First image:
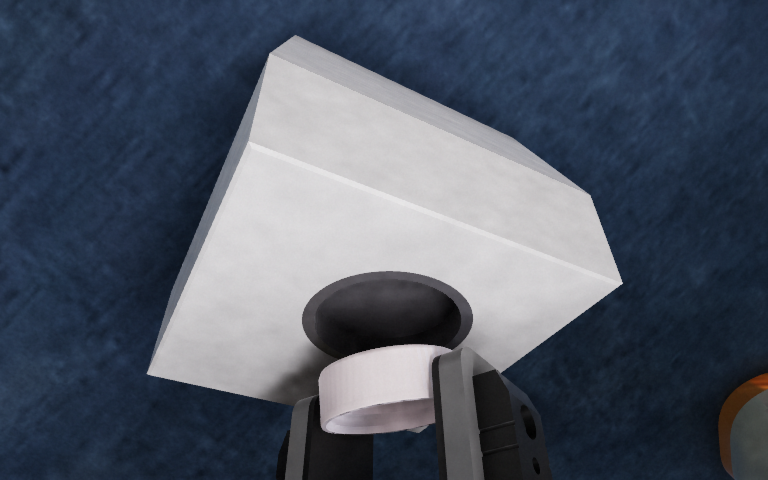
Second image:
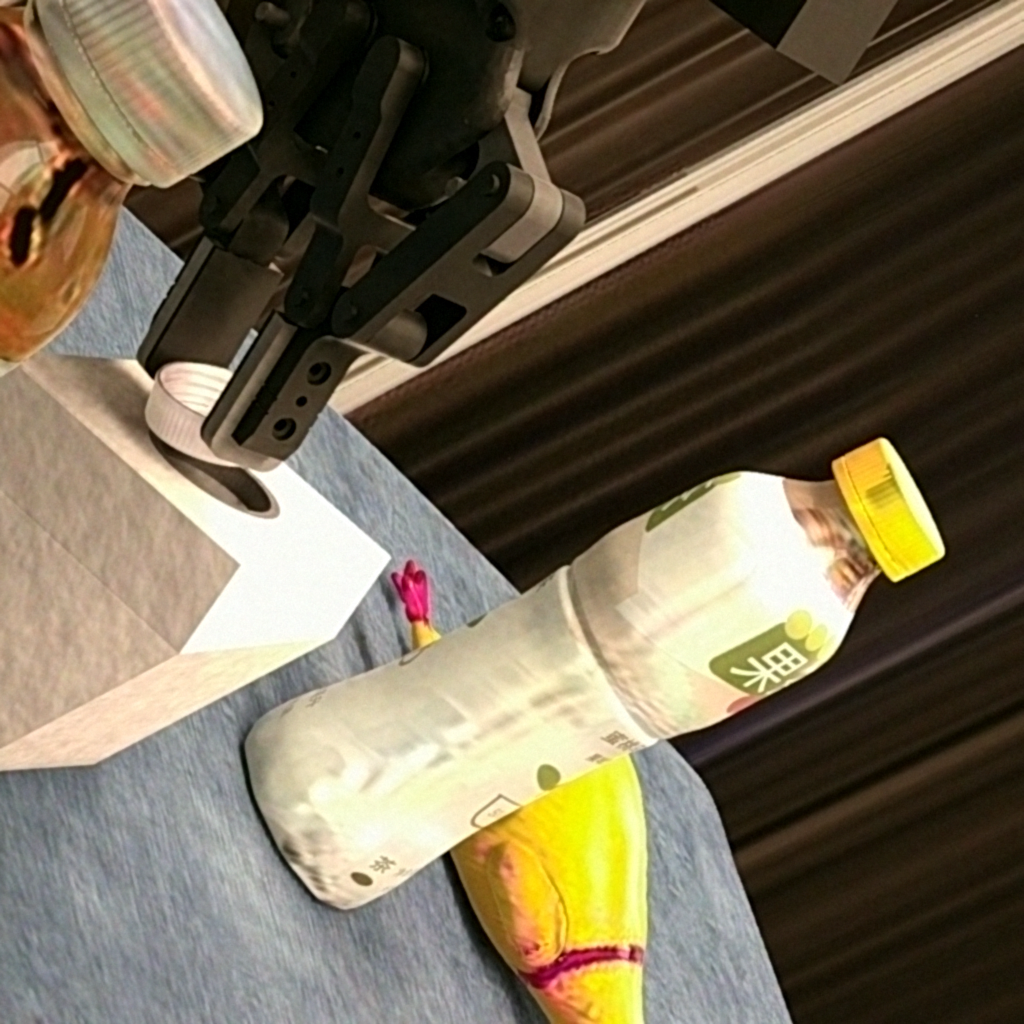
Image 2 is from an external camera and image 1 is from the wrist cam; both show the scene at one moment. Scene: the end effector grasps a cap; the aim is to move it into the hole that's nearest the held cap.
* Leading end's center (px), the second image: (205, 434)
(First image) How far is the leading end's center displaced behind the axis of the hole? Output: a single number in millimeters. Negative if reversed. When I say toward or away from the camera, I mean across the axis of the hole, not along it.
7.0
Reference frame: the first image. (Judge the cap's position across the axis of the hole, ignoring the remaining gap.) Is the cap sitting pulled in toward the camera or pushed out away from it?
Pushed out away from the camera, 7.0 mm.
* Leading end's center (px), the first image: (388, 366)
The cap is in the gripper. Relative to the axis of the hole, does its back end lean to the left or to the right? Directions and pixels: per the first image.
Right
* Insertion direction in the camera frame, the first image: [-0.01, -0.74, 0.67]
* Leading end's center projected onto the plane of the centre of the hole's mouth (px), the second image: (191, 456)
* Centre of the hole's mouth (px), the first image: (387, 324)
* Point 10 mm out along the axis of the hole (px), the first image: (388, 364)
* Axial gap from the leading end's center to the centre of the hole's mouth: 6.6 mm
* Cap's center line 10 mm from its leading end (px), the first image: (395, 411)
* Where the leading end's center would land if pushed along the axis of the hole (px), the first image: (388, 341)
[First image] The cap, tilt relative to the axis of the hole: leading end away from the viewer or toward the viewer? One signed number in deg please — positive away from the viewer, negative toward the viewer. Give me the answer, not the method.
-13.4
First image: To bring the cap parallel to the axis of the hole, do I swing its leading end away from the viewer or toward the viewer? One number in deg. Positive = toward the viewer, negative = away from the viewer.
-13.4
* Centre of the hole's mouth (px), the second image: (215, 471)
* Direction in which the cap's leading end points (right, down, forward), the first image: [-0.14, -0.87, 0.48]
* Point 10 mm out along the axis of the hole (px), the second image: (237, 439)
